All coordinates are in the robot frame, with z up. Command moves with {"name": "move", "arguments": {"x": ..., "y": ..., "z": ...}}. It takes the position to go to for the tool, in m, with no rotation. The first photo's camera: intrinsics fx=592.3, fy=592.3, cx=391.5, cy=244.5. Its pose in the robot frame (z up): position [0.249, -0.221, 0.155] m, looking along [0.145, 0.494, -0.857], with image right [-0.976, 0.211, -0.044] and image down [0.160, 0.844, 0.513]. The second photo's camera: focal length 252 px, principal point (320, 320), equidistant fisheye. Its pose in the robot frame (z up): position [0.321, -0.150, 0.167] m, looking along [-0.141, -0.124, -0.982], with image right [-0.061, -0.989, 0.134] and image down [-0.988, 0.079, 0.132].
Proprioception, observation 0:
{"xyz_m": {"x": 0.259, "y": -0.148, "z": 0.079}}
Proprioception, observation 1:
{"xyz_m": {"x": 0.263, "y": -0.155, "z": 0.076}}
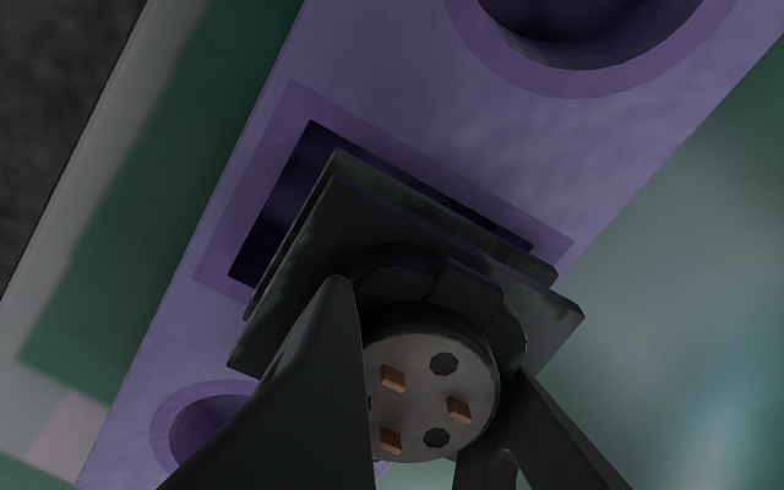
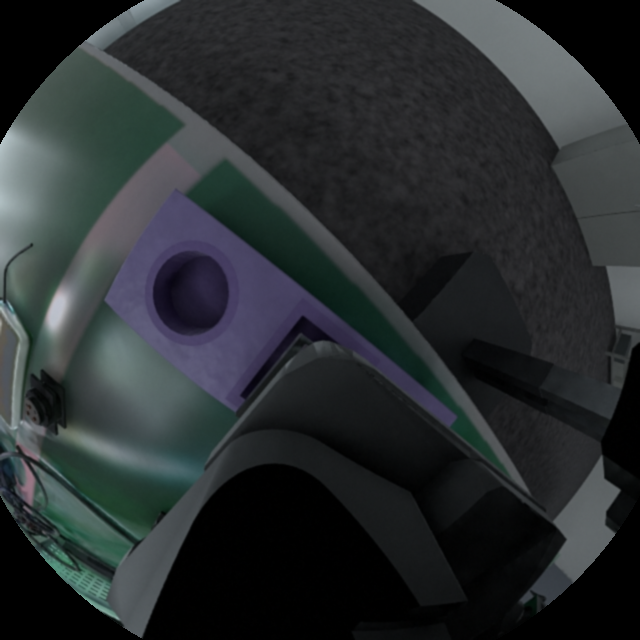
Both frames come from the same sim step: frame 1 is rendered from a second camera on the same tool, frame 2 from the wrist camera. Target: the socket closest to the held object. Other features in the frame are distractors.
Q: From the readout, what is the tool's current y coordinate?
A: -0.155
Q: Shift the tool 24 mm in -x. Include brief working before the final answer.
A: Now at {"x": 0.263, "y": -0.155, "z": 0.076}
Move by {"x": -0.024, "y": 0.000, "z": 0.000}
x: 0.263 - 0.024 = 0.239
y: -0.155 + 0.000 = -0.155
z: 0.076 + 0.000 = 0.076
Answer: {"name": "move", "arguments": {"x": 0.239, "y": -0.155, "z": 0.076}}
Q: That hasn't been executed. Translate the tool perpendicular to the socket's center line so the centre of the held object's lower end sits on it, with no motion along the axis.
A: {"name": "move", "arguments": {"x": 0.268, "y": -0.158, "z": 0.076}}
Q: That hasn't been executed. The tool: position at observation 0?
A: {"x": 0.259, "y": -0.148, "z": 0.079}
